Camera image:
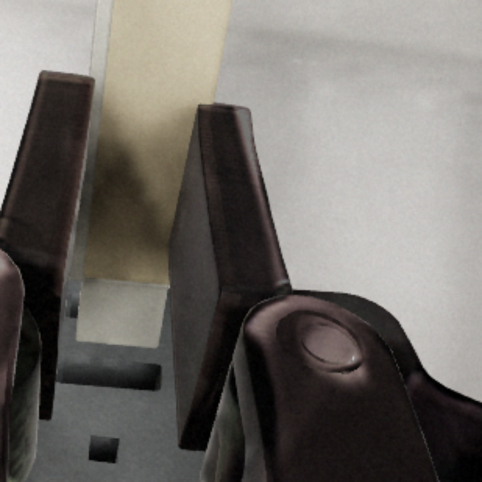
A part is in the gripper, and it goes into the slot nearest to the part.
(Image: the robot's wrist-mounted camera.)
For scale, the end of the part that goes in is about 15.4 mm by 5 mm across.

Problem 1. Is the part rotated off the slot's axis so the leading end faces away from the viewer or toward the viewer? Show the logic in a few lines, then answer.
If it were straight, the part would be seen about 44° from end-on
It's seen about 47° from end-on
Its rear end leans 47 - 44 = 3° away from the viewer, so its leading end points toward the viewer
Final answer: Toward

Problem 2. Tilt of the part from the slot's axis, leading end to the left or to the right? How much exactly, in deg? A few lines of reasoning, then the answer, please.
Leading end at [116, 338]
50 mm back along its center line: [159, 20]
If it were straight, that would be at [163, 30]
The difference has a component of 5.1 px to the left
At about 8.64 px/mm, that's 5.1 / 8.64 = 0.6 mm
Its rear end leans asin(0.6 / 50) = 1° that way, so its leading end points to the right
Final answer: 1° right

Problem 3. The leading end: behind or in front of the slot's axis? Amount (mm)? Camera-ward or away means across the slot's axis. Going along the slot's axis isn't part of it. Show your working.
Leading end at [116, 338], slot at [109, 373]
Gap along the axis ≈ 12.2 mm
Pushed straight in, it lands at [108, 394]
Its miss has a component of 20.5 px toward the viewer
Scale that way ≈ 5.02 px/mm
Offset = 20.5 / 5.02 = 4.1 mm
Final answer: 4.1 mm in front

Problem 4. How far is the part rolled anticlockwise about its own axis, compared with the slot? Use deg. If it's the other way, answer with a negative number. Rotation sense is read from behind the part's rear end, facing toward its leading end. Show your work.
Across its leading end, its midline runs from [76, 334] to [157, 341]
Matched to the slot, that would run from [76, 333] to [157, 342]
So it's rolled about 2° anticlockwise
Final answer: 2
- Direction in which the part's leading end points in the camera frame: [-0.09, 0.86, 0.50]
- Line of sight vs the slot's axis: 42°
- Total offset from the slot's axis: 4.1 mm
